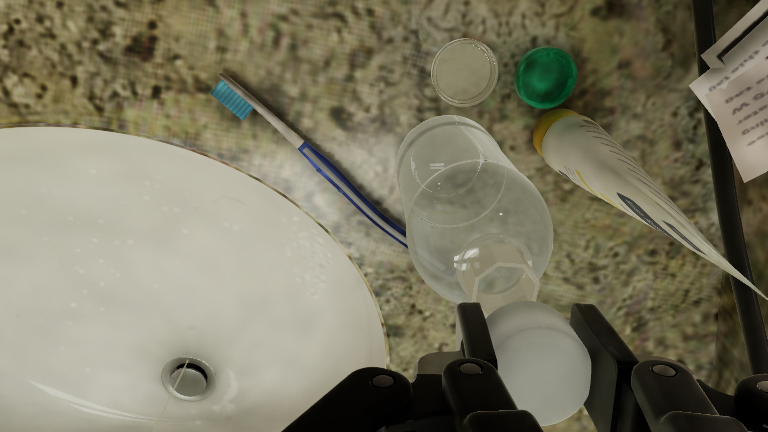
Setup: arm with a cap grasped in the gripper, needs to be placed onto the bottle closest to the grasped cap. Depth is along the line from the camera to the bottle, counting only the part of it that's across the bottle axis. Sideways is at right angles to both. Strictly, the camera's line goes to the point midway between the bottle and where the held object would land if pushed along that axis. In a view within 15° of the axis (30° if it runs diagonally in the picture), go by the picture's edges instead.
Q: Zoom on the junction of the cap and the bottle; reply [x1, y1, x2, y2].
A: [390, 190, 620, 420]
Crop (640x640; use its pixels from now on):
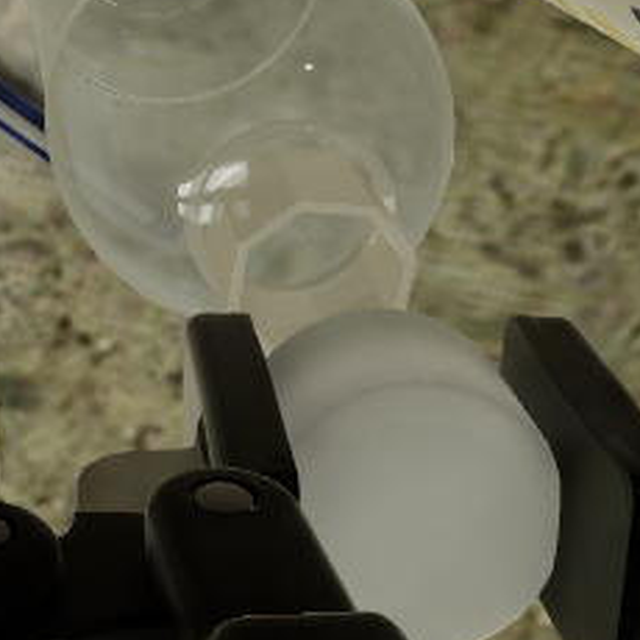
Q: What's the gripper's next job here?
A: Swing the cap's tail end 11 deg away from the camera, pivoting on its leading end. Shift the cap 1.4 mm right. Then slide it straight on.
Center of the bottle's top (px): [321, 285]
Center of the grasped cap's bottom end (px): [373, 440]
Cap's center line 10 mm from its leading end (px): [394, 483]
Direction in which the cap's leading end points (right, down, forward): [0.04, -0.18, 0.98]
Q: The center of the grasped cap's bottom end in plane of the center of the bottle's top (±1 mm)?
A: No
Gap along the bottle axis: 30.2 mm
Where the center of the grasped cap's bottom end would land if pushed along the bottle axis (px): [311, 294]
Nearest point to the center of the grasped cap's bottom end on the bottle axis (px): [384, 430]
